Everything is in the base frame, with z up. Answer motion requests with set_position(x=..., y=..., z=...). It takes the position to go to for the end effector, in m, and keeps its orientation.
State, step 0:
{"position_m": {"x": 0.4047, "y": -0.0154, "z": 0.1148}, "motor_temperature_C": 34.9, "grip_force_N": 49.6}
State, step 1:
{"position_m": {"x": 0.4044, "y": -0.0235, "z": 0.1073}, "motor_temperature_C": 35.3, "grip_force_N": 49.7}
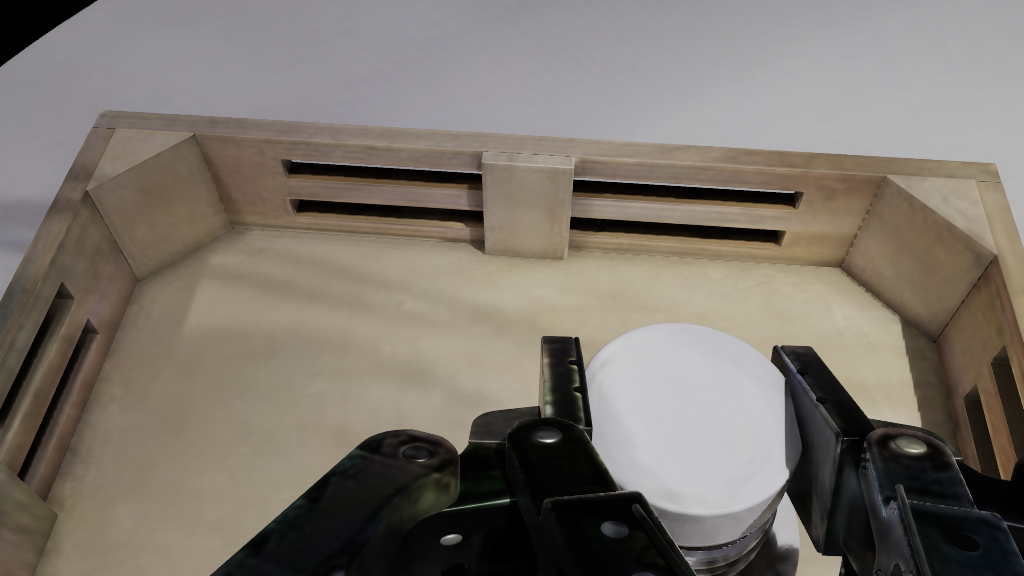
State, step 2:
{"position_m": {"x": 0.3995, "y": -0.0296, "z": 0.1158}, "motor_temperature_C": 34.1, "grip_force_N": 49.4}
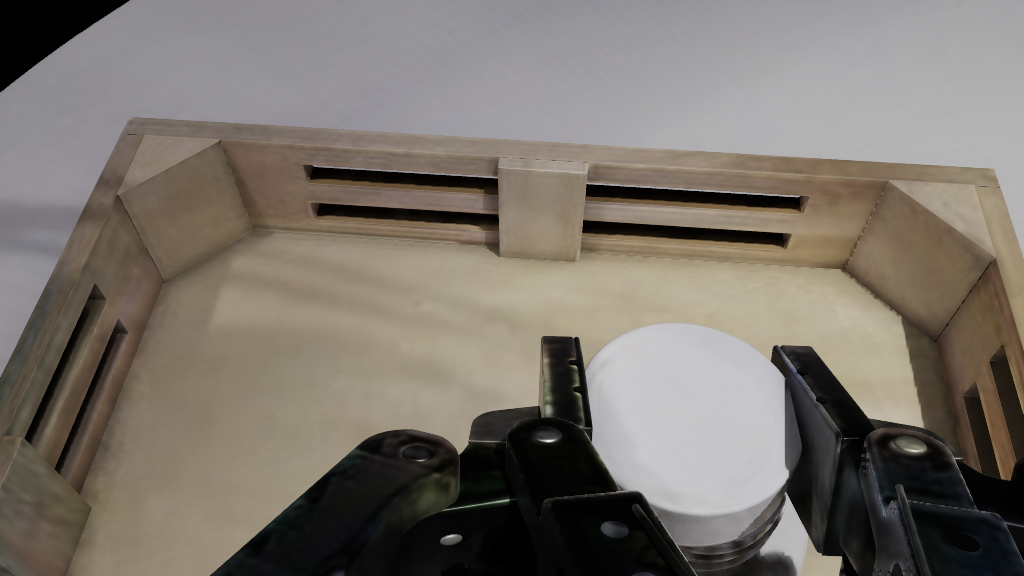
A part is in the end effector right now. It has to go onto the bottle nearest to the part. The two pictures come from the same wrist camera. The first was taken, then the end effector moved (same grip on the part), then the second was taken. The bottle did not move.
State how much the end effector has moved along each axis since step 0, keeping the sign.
{"x": -0.0052, "y": -0.0142, "z": 0.0010}
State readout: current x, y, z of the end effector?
{"x": 0.3995, "y": -0.0296, "z": 0.1158}
